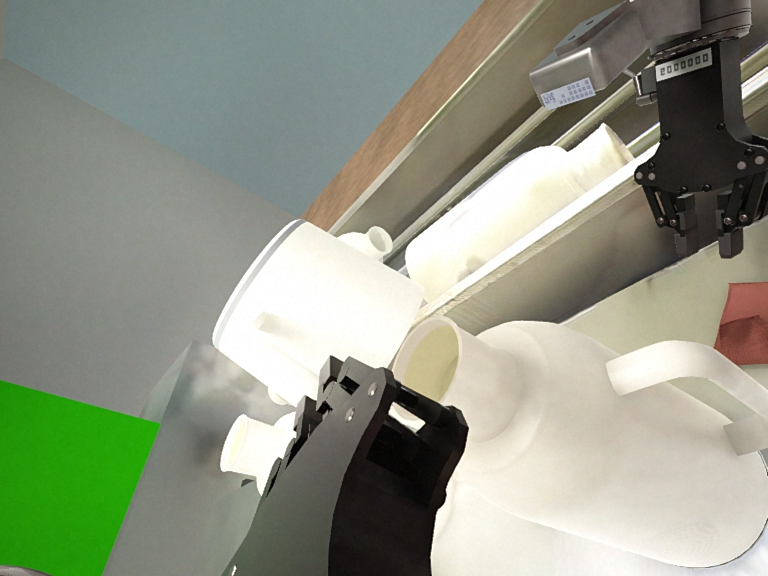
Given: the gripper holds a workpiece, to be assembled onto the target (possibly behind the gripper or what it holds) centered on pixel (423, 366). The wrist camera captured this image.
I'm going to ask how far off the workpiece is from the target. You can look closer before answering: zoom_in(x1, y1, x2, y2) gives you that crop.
zoom_in(240, 200, 590, 550)
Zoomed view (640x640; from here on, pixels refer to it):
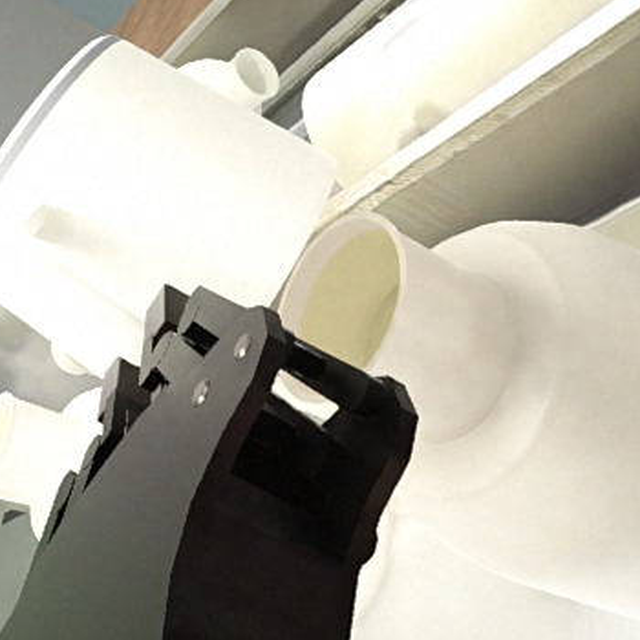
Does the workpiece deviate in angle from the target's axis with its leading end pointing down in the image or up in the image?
Down
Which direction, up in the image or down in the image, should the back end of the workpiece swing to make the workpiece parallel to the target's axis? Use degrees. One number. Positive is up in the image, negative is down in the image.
-9
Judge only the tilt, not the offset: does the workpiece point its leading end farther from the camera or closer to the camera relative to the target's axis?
Closer
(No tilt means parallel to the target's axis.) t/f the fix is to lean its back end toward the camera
true
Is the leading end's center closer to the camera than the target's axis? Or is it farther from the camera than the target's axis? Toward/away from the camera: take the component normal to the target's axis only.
Farther
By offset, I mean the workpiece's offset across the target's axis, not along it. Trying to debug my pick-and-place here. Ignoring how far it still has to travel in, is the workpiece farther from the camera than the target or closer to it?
Farther
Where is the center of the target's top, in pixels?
(335, 303)
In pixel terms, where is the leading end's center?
(250, 286)
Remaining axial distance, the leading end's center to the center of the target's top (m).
0.029 m
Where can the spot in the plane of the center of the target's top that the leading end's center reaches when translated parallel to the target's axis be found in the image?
(323, 318)
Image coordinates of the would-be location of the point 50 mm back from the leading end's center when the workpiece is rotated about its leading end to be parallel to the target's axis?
(101, 222)
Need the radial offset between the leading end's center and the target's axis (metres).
0.006 m
